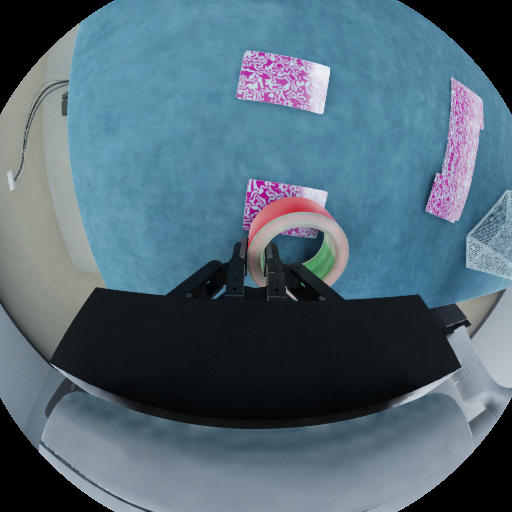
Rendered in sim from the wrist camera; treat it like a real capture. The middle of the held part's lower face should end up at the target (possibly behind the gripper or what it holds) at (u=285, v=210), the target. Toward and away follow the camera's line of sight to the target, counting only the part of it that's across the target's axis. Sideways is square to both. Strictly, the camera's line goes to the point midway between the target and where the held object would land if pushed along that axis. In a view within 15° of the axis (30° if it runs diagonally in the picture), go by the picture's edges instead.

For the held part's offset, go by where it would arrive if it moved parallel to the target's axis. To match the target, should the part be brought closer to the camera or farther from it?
Closer
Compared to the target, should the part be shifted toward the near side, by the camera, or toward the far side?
Toward the near side, 33 mm.
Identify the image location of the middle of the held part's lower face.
(292, 239)
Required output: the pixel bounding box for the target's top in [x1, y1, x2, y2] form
[242, 179, 328, 238]
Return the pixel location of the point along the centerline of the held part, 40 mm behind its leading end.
(298, 259)
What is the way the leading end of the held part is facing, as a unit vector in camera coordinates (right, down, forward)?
[0.01, -0.55, 0.84]
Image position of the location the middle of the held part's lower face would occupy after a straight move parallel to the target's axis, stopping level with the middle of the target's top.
(291, 236)
